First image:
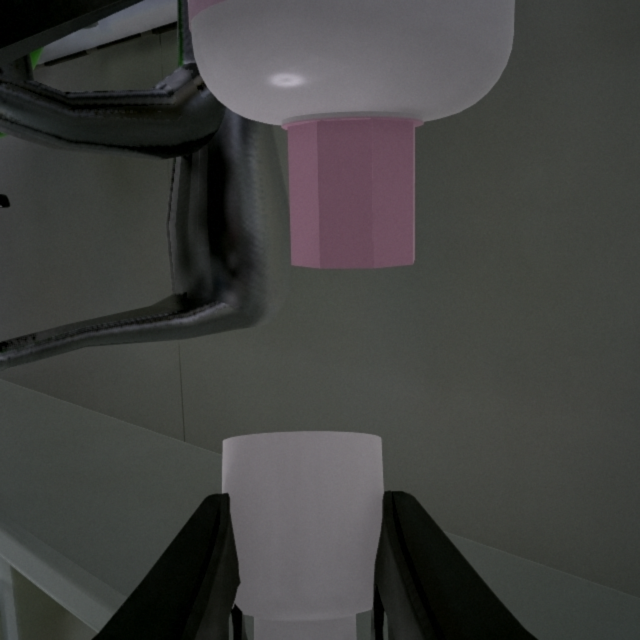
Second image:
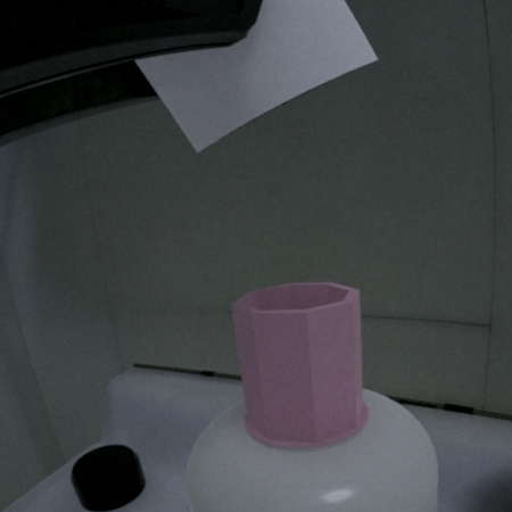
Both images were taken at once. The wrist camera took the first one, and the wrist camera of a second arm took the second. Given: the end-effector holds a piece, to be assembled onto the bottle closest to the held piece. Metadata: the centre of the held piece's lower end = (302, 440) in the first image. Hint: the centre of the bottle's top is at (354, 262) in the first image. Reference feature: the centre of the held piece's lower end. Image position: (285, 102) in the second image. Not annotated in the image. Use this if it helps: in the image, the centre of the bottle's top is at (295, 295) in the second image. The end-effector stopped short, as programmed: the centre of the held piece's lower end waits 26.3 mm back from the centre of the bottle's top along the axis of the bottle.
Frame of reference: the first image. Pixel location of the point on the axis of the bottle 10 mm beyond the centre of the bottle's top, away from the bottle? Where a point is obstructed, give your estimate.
(355, 330)
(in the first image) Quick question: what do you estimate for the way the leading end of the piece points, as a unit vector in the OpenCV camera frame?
[-0.02, -0.96, 0.28]
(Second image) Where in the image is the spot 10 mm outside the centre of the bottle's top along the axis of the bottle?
(289, 227)
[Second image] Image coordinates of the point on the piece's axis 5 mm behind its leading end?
(264, 68)
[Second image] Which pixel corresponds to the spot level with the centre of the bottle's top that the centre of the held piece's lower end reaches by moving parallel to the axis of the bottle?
(303, 310)
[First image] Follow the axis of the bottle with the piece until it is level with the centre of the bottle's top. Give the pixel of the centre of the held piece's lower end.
(297, 265)
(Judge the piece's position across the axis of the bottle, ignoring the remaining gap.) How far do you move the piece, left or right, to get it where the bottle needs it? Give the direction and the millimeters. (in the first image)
8.3 mm right
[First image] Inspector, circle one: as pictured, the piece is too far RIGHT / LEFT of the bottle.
Left
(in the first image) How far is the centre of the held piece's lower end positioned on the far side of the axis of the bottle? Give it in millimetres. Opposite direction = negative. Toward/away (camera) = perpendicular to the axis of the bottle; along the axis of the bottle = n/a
-2.0
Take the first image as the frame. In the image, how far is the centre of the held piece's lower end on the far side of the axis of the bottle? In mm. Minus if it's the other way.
-2.0
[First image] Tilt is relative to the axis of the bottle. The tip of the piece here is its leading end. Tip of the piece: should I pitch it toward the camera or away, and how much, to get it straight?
Toward, 26°
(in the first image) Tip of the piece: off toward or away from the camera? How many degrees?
Away, 26°
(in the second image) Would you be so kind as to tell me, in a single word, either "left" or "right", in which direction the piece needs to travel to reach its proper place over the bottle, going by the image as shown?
left
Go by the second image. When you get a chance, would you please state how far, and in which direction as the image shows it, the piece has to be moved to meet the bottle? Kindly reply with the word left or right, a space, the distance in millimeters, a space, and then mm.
left 0.9 mm
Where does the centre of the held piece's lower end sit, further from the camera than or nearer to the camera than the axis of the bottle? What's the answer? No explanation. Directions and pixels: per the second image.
Nearer
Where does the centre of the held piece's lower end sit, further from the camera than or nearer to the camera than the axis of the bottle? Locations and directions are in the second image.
Nearer
